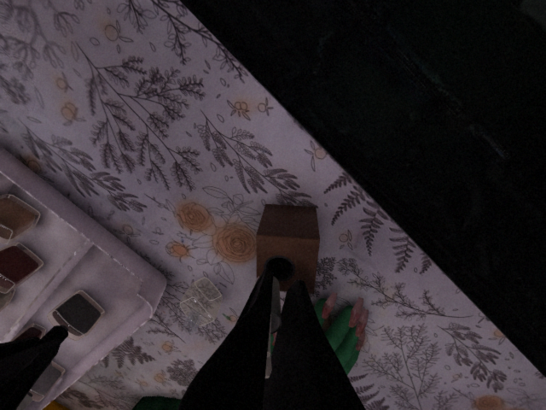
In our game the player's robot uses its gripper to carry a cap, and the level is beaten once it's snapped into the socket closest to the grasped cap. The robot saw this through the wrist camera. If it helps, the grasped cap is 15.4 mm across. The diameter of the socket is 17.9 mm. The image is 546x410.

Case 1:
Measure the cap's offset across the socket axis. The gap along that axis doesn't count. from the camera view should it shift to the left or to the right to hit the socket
to the right

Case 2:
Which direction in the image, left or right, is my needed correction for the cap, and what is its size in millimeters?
Right, 6.7 mm

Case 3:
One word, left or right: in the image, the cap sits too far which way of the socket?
left

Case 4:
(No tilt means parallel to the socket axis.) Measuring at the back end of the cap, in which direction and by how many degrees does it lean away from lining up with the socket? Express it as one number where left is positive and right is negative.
-7°

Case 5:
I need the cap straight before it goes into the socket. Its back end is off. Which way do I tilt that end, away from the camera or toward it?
Away from the camera.
